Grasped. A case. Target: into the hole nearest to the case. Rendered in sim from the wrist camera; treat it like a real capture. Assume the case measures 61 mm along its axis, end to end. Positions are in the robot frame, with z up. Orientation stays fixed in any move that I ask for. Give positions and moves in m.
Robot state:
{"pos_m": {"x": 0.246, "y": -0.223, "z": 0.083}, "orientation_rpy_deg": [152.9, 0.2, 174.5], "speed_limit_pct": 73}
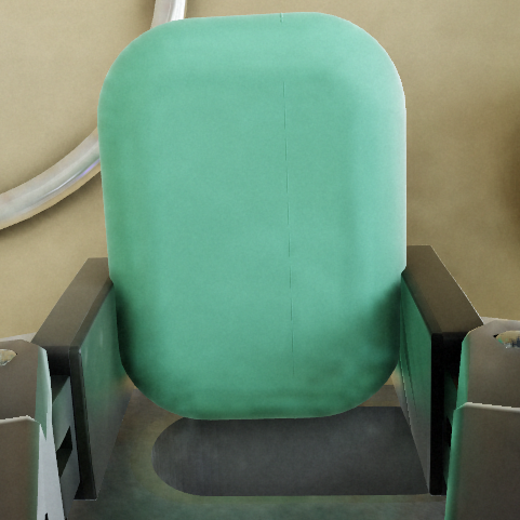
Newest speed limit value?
73%
